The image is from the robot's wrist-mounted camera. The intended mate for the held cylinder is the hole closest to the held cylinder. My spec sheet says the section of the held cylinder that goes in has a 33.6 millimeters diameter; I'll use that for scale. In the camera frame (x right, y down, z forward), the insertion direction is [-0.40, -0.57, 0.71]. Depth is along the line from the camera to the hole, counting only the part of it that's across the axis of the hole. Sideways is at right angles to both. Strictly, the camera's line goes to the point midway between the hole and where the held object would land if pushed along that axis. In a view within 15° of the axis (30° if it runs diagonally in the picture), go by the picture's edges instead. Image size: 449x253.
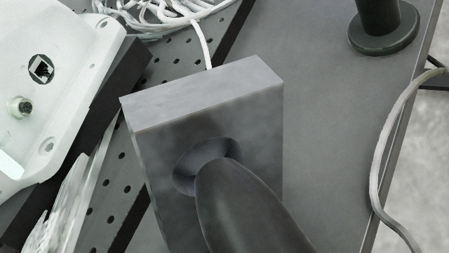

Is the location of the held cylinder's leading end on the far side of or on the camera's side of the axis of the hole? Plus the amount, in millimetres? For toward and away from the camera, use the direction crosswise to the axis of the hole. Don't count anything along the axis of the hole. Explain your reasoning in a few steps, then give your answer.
Leading end at [216, 175], hole at [209, 167]
Gap along the axis ≈ 0.9 mm
Pushed straight in, it lands at [215, 174]
Its miss has a component of 8.6 px away from the camera
Scale that way ≈ 1.29 px/mm
Offset = 8.6 / 1.29 = 6.7 mm
Answer: far side, 6.7 mm
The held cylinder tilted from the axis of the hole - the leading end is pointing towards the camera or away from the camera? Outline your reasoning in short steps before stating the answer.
If it were straight, the held cylinder would be seen about 50° from end-on
It's seen about 47° from end-on
Its rear end leans 50 - 47 = 3° towards the camera, so its leading end points away from the camera
Answer: away
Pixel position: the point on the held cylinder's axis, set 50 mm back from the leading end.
[258, 249]
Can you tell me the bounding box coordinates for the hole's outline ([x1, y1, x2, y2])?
[172, 136, 243, 196]
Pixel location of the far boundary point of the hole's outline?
[221, 188]
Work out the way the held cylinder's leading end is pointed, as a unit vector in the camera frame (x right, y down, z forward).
[-0.38, -0.55, 0.75]
